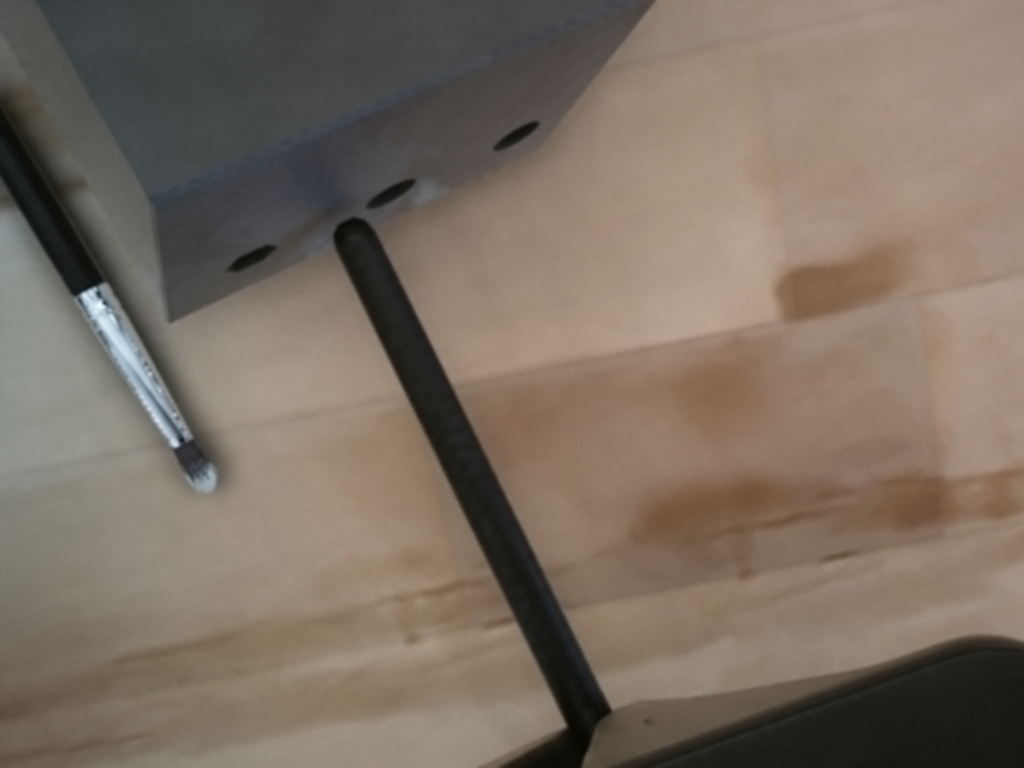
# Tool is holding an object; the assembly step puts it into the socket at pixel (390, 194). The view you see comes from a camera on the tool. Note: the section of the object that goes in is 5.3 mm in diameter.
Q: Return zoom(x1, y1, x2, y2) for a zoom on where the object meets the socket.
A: zoom(180, 180, 520, 520)
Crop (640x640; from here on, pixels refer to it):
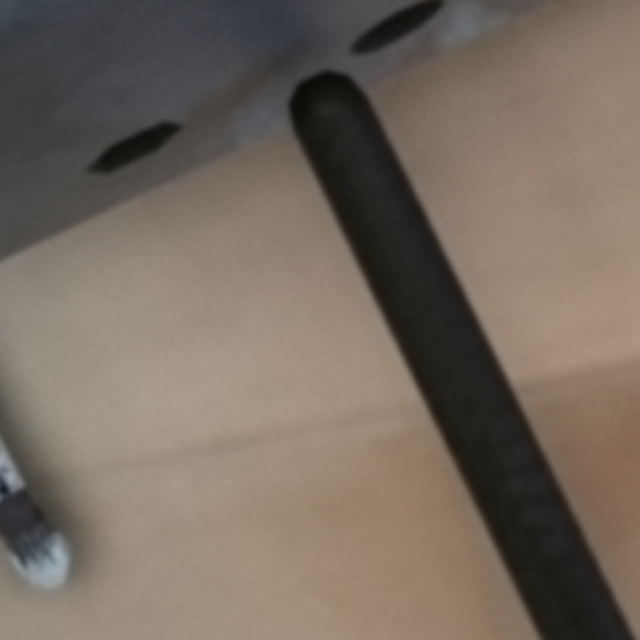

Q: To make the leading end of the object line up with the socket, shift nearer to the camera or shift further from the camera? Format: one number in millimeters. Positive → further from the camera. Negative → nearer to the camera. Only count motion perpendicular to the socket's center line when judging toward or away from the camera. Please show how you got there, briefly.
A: Leading end at (311, 76), socket at (397, 26)
Gap along the axis ≈ 1.6 mm
Pushed straight in, it lands at (298, 51)
Its miss has a component of 26.5 px nearer to the camera
Scale that way ≈ 4.1 px/mm
Offset = 26.5 / 4.1 = 6.5 mm
=> 6.5

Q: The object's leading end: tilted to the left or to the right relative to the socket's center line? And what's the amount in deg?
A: 4 degrees right

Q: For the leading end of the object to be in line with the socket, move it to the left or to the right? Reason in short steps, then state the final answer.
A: Leading end at (311, 76), socket at (397, 26)
Gap along the axis ≈ 1.6 mm
Pushed straight in, it lands at (298, 51)
Its miss has a component of 98.3 px to the left
Scale that way ≈ 16.78 px/mm
Offset = 98.3 / 16.78 = 5.9 mm
=> right

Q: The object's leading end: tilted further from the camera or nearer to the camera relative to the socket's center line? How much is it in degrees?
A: 15 degrees nearer

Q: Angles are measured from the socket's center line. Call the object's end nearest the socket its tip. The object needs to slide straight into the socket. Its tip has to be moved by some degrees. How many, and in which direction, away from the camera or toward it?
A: 15 degrees, away from the camera.

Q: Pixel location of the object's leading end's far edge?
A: (312, 74)

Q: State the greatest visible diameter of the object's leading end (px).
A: 75

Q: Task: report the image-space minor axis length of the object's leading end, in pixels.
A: 2

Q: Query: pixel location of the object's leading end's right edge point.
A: (346, 60)

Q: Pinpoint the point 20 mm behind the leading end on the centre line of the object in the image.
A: (461, 380)

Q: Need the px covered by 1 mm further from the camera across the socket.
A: 3.9

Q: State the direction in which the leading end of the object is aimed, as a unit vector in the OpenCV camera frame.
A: [-0.41, -0.88, -0.24]

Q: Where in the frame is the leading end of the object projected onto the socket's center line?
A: (410, 49)
